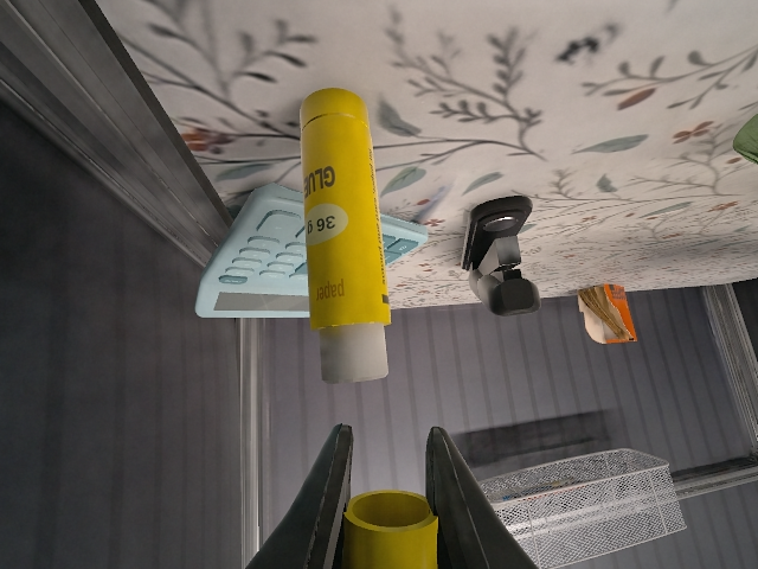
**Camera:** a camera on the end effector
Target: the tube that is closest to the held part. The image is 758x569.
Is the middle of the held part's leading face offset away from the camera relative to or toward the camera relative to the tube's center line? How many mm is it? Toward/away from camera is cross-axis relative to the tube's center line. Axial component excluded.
Can't tell exactly from this view: somewhere between 9 mm toward and 8 mm away. A closer look or another angle would help.
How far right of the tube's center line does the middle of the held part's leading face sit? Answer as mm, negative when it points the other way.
7
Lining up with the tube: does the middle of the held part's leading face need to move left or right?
Left
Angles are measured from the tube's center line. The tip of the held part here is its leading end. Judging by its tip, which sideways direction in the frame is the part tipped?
Right
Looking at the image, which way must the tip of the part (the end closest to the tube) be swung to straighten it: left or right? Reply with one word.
left
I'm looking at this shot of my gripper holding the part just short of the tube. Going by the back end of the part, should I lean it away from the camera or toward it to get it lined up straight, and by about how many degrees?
Away from the camera, 2°
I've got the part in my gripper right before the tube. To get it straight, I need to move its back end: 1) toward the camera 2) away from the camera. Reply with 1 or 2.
2
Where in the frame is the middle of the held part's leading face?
(391, 507)
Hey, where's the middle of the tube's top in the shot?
(355, 379)
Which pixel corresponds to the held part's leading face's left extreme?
(343, 508)
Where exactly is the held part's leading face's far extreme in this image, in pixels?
(387, 489)
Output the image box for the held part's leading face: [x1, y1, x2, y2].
[343, 489, 439, 532]
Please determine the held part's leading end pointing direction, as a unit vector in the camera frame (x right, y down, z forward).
[0.00, -0.97, 0.25]
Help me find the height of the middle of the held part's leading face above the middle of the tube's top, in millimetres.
34 mm
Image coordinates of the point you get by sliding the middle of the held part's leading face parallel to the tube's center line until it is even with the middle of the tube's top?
(378, 377)
